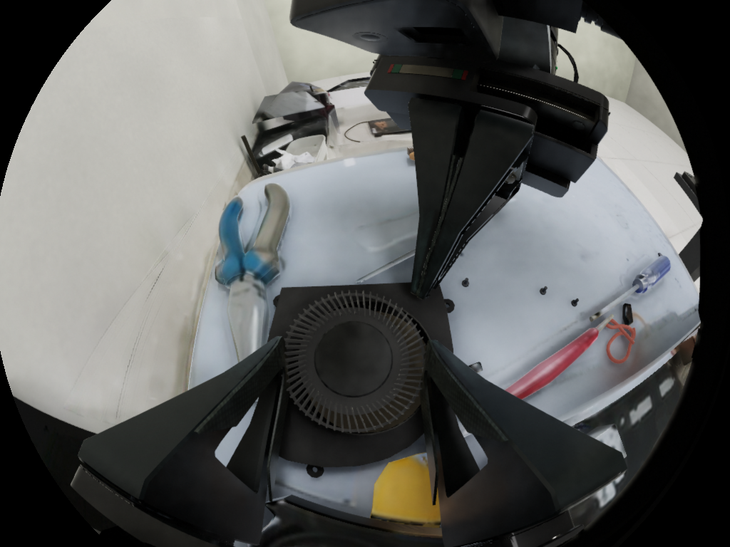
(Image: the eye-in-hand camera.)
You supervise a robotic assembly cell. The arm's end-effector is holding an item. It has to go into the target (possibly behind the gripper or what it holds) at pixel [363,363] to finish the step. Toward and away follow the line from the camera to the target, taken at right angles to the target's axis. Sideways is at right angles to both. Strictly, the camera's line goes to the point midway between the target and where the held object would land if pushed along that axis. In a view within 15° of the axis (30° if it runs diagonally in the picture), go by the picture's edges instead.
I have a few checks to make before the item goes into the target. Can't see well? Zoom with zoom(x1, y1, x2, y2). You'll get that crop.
zoom(240, 230, 550, 540)
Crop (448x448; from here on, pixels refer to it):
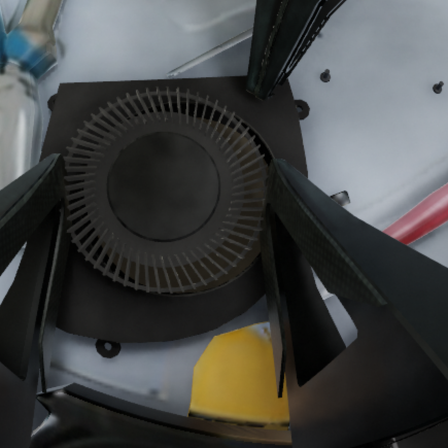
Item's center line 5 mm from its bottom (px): [163, 185]
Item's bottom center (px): [163, 188]
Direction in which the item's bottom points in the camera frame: [-0.02, 0.47, 0.88]

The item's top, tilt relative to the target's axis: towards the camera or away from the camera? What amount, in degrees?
10 degrees towards

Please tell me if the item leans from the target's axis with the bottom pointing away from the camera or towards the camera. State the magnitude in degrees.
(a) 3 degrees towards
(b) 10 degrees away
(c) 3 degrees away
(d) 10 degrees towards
b

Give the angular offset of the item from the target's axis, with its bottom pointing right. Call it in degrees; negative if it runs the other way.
-4

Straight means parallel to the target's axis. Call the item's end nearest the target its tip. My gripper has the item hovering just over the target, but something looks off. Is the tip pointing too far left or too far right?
Too far left.
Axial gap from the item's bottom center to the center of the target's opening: 5.9 mm
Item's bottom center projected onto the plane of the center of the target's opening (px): [167, 193]
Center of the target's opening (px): [177, 192]
